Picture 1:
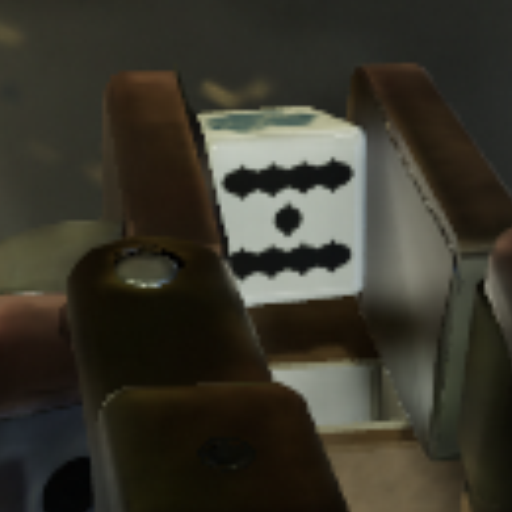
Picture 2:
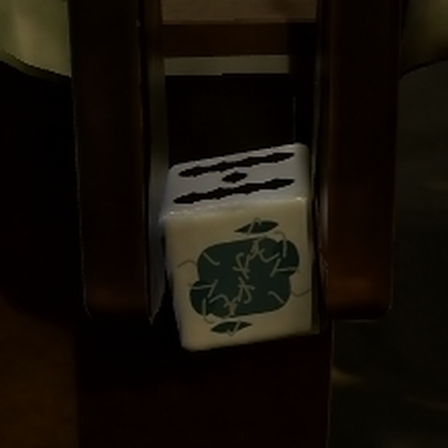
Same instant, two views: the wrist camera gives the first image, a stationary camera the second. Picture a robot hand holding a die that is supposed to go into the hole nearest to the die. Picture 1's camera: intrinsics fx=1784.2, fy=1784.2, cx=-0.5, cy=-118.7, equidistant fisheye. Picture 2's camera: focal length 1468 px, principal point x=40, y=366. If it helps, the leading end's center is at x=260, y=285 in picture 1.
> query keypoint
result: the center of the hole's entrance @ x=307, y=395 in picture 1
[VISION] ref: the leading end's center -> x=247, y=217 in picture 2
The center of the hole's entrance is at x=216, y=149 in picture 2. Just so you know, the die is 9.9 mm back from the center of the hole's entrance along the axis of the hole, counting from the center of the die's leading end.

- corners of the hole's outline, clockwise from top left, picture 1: x=202, y=373, x=380, y=364, x=422, y=419, x=224, y=430
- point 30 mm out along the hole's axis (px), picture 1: x=309, y=78
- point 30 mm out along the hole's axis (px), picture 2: x=204, y=259
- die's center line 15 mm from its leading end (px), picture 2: x=245, y=275
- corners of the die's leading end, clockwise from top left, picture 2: x=165, y=160, x=308, y=138, x=327, y=273, x=190, y=291
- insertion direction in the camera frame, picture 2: [0.14, -0.49, 0.86]
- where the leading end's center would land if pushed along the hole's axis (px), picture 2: x=249, y=183
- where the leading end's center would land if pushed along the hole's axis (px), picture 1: x=260, y=385
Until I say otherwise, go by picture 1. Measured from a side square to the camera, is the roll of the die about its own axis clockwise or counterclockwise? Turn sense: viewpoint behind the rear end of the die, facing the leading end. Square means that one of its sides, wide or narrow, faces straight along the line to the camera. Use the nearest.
counterclockwise
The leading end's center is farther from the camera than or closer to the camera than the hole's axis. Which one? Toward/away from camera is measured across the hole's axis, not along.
farther
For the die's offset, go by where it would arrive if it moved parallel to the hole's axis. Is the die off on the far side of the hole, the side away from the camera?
Yes
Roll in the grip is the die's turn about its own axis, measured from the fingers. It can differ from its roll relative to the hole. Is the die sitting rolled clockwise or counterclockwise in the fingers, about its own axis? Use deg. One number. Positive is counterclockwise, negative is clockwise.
8
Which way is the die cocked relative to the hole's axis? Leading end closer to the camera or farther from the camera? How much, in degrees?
0°
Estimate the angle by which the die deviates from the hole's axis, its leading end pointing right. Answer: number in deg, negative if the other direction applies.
0
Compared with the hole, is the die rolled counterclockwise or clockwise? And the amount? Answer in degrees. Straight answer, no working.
counterclockwise, 9°
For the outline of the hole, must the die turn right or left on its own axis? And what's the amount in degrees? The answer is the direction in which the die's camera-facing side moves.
left, 9°
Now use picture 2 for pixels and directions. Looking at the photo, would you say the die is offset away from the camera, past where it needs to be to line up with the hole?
Yes
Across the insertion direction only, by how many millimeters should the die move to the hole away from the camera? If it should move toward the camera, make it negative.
-4 mm
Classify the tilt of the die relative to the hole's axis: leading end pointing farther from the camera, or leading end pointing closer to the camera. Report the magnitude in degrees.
0°
